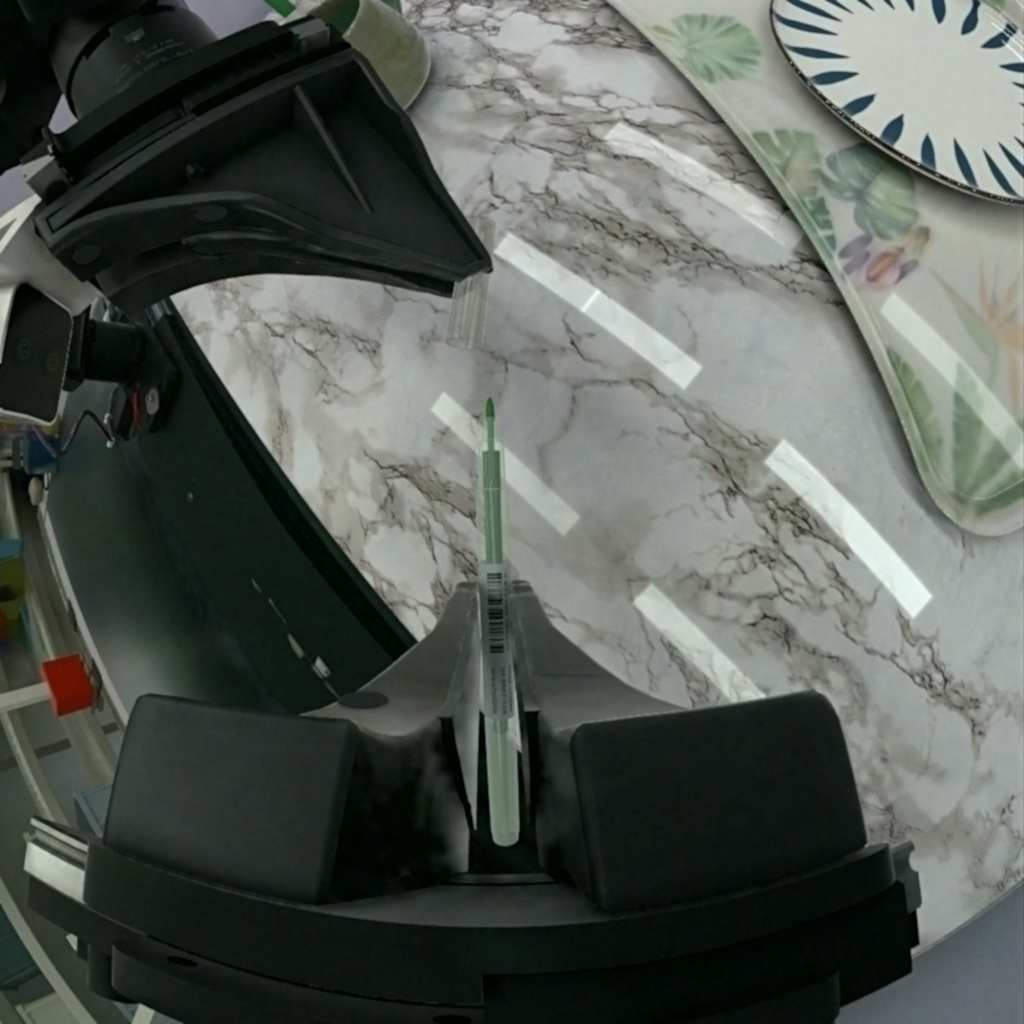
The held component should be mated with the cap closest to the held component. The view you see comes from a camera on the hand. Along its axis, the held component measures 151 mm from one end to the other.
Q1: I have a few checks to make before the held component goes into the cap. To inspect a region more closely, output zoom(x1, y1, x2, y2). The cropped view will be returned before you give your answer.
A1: zoom(380, 320, 570, 510)
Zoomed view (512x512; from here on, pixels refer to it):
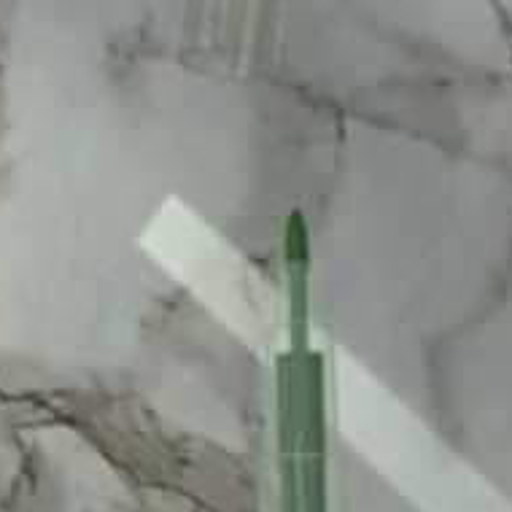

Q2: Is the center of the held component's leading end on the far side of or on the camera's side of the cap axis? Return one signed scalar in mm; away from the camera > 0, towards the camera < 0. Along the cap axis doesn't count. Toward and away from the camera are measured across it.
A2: 8.9

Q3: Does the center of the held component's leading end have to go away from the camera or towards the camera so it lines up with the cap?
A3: Towards

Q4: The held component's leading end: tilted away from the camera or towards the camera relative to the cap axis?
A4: Towards

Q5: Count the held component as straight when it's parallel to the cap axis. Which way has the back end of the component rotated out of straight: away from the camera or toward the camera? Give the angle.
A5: Away from the camera, 3°

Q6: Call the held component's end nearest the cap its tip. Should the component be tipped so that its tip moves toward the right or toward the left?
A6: Its tip should move toward the right.

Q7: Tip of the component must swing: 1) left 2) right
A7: 2

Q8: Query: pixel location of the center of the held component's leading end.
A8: (295, 207)

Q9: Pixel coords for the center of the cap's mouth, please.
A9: (224, 64)

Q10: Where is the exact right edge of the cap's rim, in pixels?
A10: (265, 69)

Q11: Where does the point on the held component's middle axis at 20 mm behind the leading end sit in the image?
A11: (300, 390)

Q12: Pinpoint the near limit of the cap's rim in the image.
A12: (225, 51)

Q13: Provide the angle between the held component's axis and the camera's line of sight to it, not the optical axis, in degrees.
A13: 80

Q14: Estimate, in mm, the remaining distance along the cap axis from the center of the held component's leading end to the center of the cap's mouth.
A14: 12.4 mm

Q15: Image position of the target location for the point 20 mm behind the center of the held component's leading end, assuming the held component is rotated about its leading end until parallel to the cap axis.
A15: (275, 388)

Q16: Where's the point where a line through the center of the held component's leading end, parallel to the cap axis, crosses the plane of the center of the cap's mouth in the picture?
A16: (308, 100)

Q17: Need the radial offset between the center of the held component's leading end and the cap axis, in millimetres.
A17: 12.9
